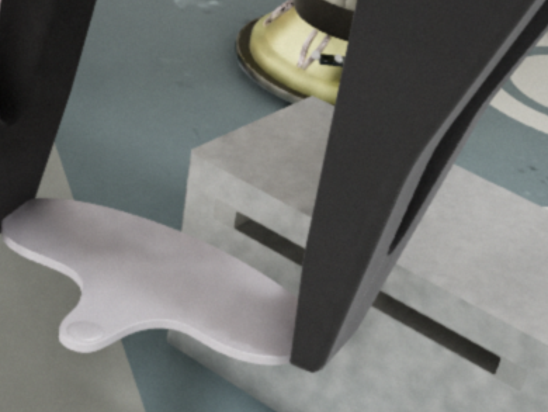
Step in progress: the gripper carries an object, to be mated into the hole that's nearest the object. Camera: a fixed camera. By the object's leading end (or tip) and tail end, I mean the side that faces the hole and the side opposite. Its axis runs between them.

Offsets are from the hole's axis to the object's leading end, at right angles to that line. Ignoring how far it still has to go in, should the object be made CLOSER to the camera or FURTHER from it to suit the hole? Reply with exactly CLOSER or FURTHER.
CLOSER
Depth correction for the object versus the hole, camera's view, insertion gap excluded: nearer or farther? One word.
nearer
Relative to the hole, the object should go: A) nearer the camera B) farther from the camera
A
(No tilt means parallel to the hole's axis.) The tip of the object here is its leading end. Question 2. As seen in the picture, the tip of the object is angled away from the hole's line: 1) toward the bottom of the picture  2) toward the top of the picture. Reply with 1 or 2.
2
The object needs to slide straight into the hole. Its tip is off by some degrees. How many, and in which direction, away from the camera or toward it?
5 degrees, away from the camera.
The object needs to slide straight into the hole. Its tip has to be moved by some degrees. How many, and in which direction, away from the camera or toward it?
5 degrees, toward the camera.
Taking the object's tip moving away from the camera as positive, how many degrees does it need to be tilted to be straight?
-5°
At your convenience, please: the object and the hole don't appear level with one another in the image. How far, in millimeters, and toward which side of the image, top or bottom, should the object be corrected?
Toward the bottom, 16 mm
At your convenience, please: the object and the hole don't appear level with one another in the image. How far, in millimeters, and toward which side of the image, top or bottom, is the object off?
Toward the top, 16 mm
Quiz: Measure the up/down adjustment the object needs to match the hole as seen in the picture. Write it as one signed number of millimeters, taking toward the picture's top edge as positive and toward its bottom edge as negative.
-16 mm
